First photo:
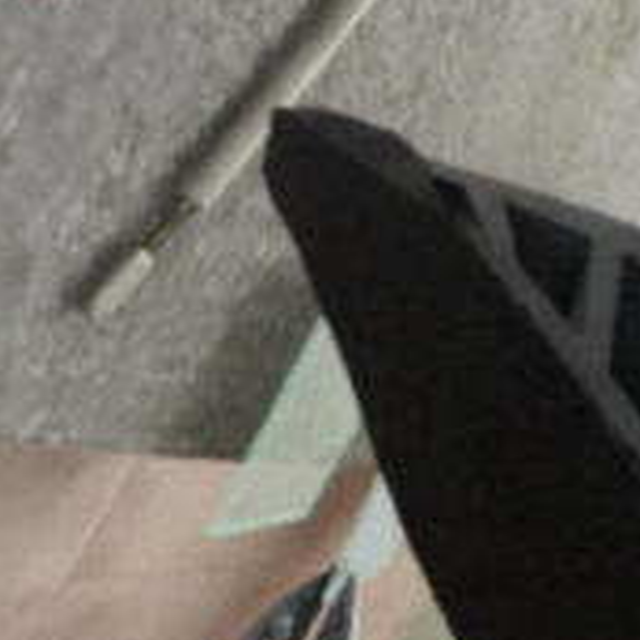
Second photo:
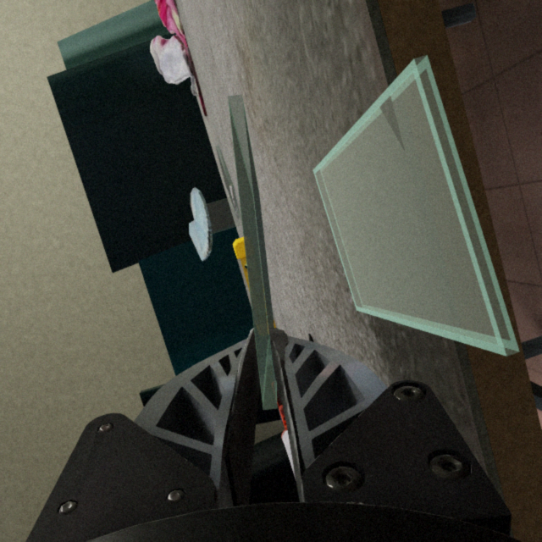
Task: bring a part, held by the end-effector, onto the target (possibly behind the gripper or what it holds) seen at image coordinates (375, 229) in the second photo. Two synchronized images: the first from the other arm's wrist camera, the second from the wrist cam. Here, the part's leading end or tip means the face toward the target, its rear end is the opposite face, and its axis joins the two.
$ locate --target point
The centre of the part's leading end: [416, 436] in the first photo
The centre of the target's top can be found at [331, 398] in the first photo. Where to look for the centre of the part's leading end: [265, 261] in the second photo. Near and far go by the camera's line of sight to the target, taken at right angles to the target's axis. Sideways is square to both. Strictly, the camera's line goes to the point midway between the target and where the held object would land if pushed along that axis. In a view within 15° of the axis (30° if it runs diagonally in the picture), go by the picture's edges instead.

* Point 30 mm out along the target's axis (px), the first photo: [378, 428]
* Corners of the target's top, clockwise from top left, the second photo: [417, 52], [506, 357], [355, 310], [312, 169]
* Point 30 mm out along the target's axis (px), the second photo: [309, 249]
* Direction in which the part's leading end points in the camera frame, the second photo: [0.99, -0.11, 0.00]
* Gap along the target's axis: 49.4 mm
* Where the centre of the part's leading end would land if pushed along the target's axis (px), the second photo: [369, 229]
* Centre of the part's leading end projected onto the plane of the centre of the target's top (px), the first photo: [338, 386]

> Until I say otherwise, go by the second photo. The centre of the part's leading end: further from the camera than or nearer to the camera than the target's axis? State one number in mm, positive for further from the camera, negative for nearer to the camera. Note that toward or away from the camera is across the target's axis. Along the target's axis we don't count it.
6.6

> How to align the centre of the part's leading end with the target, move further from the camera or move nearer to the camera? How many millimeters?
6.6 mm nearer

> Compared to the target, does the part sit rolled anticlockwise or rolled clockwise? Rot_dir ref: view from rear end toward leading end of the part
Anticlockwise

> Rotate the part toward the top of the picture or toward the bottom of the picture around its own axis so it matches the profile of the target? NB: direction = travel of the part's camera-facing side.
Down

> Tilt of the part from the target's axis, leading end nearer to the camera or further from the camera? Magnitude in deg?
6° nearer

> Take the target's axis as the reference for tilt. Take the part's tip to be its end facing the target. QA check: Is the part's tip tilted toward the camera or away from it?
The tip is tilted 6° toward the camera.

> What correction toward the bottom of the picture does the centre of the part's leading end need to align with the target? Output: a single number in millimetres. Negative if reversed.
0.8

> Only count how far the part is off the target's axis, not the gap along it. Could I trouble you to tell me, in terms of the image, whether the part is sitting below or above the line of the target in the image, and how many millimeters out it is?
Above, 0.8 mm

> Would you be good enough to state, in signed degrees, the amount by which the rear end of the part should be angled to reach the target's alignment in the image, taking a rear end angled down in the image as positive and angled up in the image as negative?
+11°

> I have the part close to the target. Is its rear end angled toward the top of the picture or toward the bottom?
Top

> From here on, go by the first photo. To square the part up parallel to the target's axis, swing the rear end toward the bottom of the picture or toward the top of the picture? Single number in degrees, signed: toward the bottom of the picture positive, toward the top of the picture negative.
9

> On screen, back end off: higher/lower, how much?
Higher, 9°
